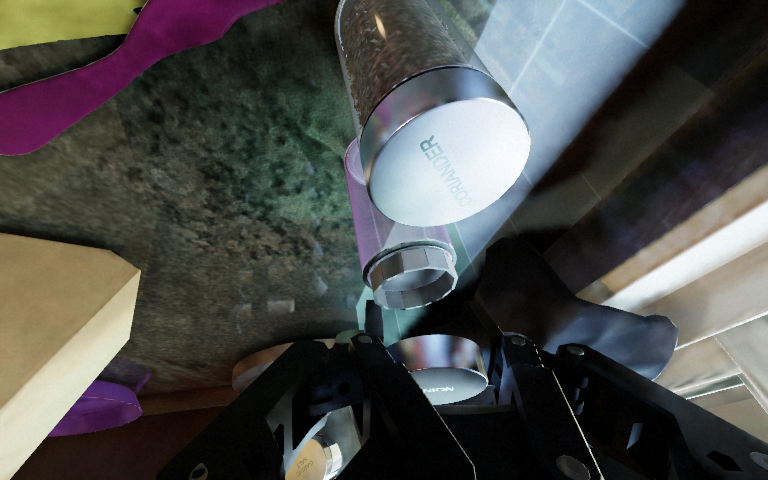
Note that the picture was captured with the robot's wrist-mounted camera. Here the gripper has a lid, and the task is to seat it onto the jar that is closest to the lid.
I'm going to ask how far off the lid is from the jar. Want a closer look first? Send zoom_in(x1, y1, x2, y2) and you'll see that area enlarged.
zoom_in(290, 220, 510, 440)
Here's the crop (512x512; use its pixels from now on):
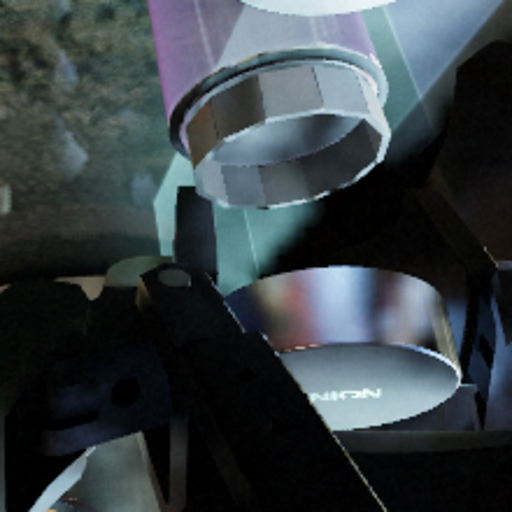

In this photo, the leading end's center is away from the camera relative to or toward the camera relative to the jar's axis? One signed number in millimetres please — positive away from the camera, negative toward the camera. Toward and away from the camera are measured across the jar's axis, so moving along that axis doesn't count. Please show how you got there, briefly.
Leading end at [324, 321], jar at [291, 164]
Gap along the axis ≈ 25.0 mm
Pushed straight on, it lands at [291, 196]
Its miss has a component of 31.6 px away from the camera
Scale that way ≈ 2.21 px/mm
Offset = 31.6 / 2.21 = 14.3 mm
Answer: 14.3

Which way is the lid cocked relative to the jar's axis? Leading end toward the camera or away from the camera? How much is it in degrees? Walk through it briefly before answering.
If it were straight, the lid would be seen about 75° from end-on
It's seen about 68° from end-on
Its rear end leans 75 - 68 = 7° toward the camera, so its leading end points away from the camera
Answer: Away, 7 degrees

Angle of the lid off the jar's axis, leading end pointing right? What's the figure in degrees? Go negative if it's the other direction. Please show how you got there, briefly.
Leading end at [324, 321]
10 mm back along its center line: [331, 378]
If it were straight, that would be at [339, 379]
The difference has a component of 7.4 px left
At about 5.77 px/mm, that's 7.4 / 5.77 = 1.3 mm
Its rear end leans asin(1.3 / 10) = 7° that way, so its leading end points right
Answer: 7

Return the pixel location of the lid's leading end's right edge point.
[445, 307]

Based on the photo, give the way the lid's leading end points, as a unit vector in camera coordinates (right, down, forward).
[-0.03, -0.74, 0.68]

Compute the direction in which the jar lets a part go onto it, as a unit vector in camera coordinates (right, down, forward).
[-0.18, -0.79, 0.58]
